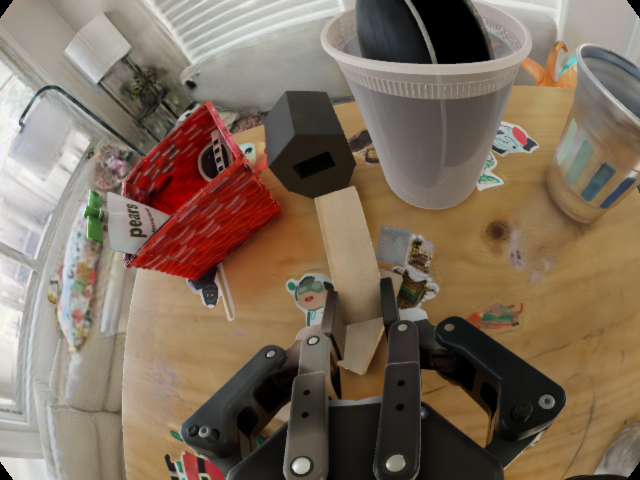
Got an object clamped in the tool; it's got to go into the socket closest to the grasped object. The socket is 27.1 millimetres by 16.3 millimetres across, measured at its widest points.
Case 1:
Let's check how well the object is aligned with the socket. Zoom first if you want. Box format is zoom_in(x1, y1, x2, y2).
zoom_in(200, 100, 520, 420)
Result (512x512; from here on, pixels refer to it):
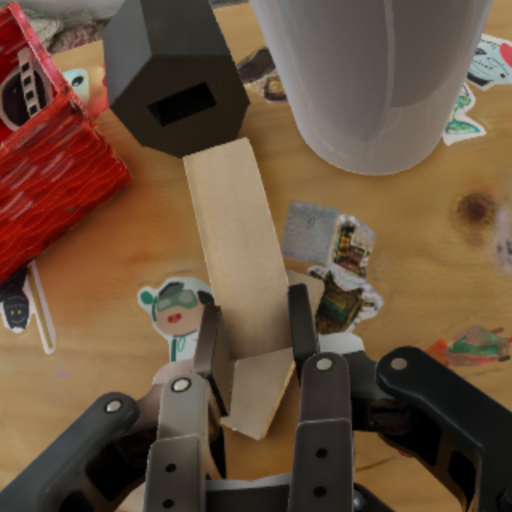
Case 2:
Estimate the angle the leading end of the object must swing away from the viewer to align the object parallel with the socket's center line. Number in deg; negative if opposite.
12
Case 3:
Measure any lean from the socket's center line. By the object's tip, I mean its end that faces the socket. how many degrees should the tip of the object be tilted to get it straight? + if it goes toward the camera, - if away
-12°
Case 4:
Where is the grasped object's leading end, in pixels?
(218,153)
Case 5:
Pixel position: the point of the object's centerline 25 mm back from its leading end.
(234,214)
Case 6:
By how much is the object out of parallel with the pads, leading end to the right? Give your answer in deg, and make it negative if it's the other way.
-4
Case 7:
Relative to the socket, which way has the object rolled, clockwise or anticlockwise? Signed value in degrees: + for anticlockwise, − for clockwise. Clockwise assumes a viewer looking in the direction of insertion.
-2
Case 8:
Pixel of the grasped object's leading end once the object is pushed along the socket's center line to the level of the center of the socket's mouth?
(201,96)
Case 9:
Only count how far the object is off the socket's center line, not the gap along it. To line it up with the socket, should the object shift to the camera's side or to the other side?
the other side
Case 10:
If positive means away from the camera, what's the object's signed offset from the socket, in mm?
-2.2 mm
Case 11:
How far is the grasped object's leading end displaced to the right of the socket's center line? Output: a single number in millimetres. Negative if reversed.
9.0
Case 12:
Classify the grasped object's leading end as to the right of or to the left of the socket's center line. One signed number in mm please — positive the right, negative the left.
9.0
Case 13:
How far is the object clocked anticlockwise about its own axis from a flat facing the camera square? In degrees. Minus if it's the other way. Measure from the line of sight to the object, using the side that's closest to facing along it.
7
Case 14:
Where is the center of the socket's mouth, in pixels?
(182,105)
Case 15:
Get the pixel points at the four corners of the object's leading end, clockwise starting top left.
(182,156), (246,136), (253,150), (193,169)
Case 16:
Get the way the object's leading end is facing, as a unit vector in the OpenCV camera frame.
[-0.20, -0.94, 0.28]
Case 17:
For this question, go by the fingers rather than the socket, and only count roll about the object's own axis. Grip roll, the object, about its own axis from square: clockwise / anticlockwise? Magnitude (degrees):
1° anticlockwise
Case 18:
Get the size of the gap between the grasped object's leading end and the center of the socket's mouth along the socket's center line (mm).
31.6
